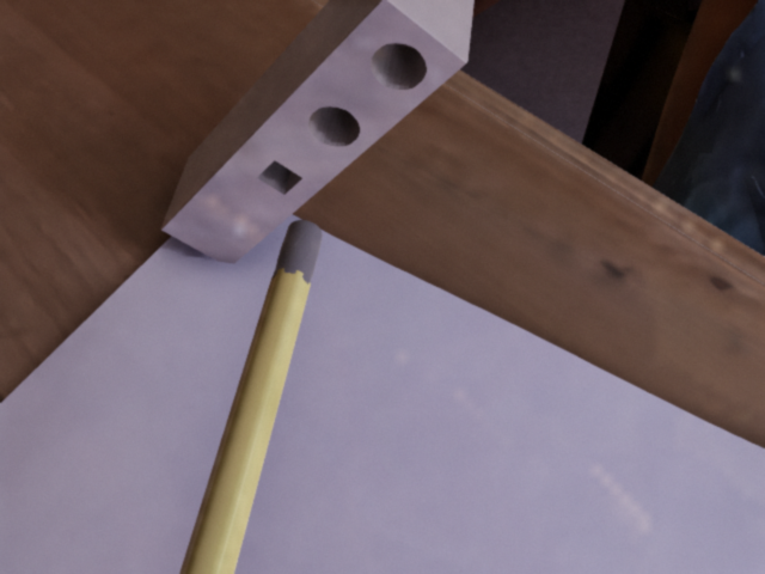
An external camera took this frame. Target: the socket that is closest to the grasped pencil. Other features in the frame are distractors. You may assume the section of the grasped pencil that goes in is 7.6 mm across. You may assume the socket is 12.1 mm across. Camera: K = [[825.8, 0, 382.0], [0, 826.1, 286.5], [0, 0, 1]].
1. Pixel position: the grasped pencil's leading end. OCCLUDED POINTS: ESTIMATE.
[305, 231]
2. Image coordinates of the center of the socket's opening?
[334, 127]
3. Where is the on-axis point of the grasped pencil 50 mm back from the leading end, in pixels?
[245, 440]
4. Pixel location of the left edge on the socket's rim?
[308, 120]
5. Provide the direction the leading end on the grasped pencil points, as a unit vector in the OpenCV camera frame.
[0.13, -0.72, 0.68]
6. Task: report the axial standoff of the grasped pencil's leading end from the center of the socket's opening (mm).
35 mm
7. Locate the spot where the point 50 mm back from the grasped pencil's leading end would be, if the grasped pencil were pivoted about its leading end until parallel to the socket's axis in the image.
[250, 454]
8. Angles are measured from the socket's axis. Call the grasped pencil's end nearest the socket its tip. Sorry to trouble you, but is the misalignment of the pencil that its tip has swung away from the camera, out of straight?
Yes
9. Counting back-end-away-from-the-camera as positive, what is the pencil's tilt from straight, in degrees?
-5 degrees
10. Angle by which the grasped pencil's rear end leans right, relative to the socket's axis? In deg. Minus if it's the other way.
-1
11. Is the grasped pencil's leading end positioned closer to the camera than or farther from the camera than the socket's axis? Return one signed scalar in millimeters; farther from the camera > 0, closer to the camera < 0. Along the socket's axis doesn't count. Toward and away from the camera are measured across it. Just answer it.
-3
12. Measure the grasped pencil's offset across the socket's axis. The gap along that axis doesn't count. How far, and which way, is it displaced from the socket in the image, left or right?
1 mm left
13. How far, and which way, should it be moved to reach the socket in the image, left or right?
1 mm right
